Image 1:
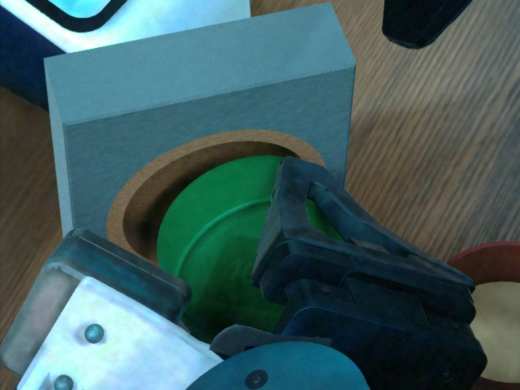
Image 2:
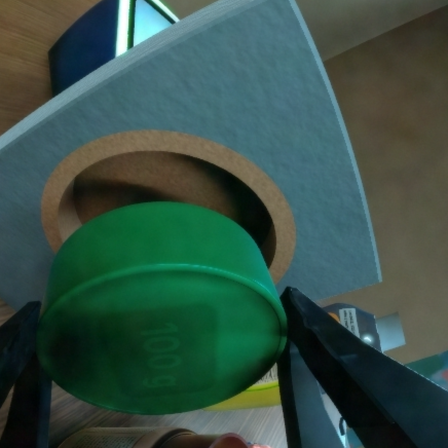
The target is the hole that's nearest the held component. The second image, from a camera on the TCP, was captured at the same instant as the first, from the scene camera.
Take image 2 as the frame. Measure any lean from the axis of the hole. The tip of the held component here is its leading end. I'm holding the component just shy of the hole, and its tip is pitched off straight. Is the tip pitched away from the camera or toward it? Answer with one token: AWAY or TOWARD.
AWAY

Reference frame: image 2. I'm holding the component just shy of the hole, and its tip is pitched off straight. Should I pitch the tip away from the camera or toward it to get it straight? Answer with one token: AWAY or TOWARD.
TOWARD

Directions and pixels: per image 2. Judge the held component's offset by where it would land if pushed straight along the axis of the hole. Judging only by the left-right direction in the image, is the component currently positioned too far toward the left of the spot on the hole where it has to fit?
No

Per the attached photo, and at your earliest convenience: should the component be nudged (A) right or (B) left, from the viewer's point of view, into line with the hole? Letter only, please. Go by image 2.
B

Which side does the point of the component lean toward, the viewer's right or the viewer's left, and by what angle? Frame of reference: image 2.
The viewer's left, 12°

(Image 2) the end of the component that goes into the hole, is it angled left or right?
left

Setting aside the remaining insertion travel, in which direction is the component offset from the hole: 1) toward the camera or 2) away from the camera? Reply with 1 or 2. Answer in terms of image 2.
2

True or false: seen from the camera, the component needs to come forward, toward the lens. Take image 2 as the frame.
True

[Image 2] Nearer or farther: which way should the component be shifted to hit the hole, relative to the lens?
Nearer
